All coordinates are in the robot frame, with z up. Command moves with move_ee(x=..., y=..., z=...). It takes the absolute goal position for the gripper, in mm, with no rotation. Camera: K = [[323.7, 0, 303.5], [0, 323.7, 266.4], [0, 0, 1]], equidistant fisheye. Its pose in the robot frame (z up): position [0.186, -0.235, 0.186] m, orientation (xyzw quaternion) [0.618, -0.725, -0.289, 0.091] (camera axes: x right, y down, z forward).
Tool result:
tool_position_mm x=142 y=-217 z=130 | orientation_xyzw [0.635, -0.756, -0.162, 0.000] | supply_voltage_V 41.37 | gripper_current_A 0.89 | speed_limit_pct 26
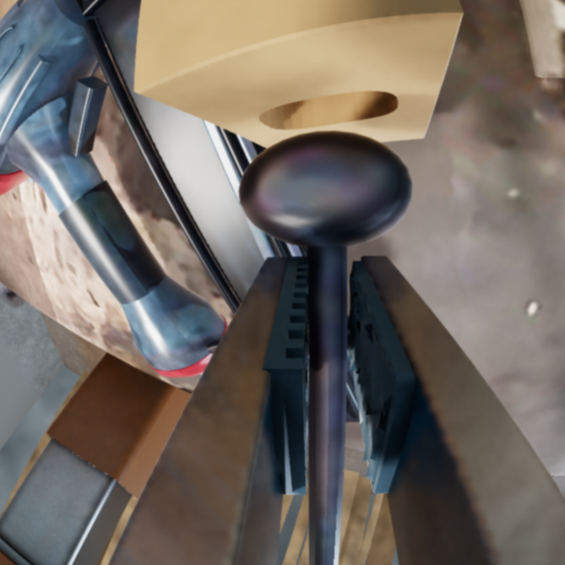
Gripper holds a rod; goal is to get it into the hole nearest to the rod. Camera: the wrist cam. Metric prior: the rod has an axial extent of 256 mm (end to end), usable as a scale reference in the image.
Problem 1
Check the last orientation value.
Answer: [0.635, -0.756, -0.162, 0.000]

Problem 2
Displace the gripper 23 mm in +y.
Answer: move_ee(x=142, y=-194, z=130)

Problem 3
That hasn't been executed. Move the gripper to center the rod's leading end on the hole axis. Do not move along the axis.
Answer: move_ee(x=136, y=-216, z=115)
